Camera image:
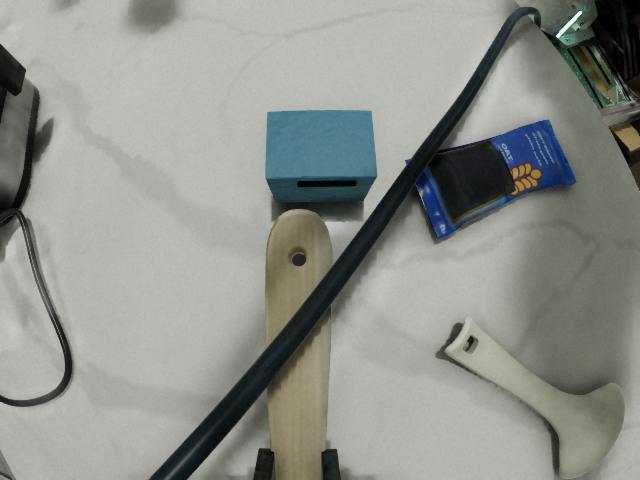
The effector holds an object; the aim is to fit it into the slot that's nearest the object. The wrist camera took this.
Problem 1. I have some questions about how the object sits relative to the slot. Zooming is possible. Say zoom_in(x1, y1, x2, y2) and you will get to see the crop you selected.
zoom_in(110, 80, 440, 410)
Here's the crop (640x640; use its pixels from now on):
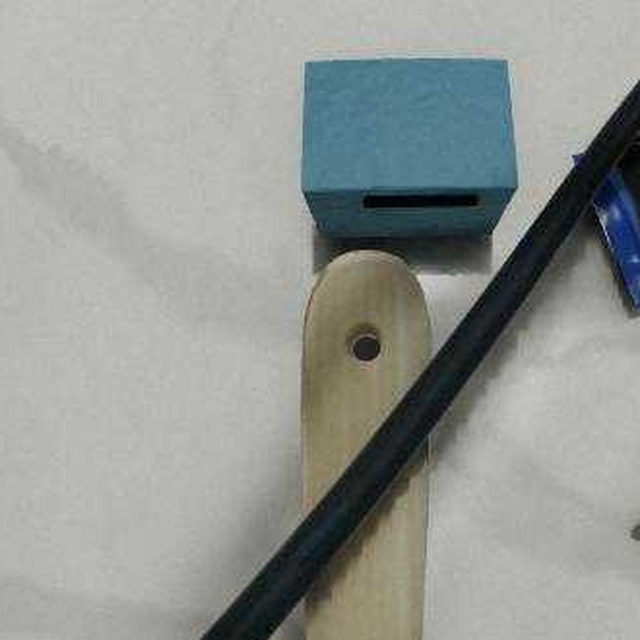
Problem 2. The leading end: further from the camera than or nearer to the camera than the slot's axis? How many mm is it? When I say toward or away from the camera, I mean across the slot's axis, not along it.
Nearer, 12 mm
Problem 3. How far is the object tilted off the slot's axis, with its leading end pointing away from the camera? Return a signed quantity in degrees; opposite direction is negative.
-1
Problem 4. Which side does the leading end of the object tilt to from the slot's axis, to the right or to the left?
Right
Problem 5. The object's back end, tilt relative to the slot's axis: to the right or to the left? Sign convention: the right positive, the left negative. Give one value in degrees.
-3
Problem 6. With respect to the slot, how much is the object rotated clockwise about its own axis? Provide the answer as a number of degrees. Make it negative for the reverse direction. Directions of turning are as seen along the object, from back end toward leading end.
2
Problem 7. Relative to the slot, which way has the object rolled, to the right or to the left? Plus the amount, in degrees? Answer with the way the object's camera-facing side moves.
Right, 2°
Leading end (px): (369, 252)
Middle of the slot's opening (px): (421, 201)
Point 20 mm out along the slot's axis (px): (423, 281)
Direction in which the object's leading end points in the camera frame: [0.03, -0.99, 0.14]
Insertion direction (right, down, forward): [-0.03, -0.99, 0.15]
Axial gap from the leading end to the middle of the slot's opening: 16 mm
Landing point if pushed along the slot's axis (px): (369, 185)
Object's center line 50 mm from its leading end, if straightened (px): (374, 482)
